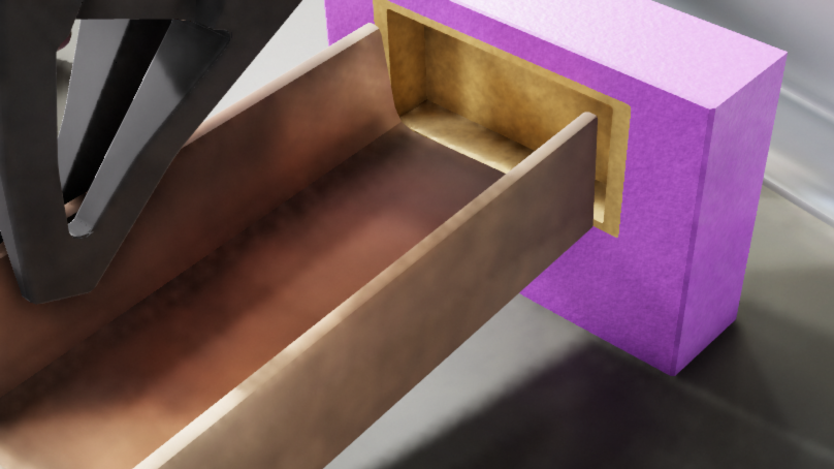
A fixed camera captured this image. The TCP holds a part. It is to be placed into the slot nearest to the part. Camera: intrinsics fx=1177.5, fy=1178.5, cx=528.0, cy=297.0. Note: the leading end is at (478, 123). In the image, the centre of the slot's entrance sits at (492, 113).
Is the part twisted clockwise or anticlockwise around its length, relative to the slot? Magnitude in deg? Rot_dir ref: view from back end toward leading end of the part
1 degree anticlockwise
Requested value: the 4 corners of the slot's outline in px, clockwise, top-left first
(386, 7), (613, 106), (603, 223), (392, 119)
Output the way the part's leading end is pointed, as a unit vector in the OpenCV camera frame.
[0.60, -0.54, 0.59]
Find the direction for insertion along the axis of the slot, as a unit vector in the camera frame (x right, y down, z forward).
[0.62, -0.51, 0.60]
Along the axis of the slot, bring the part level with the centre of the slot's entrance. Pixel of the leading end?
(493, 113)
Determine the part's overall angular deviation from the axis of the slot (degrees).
3
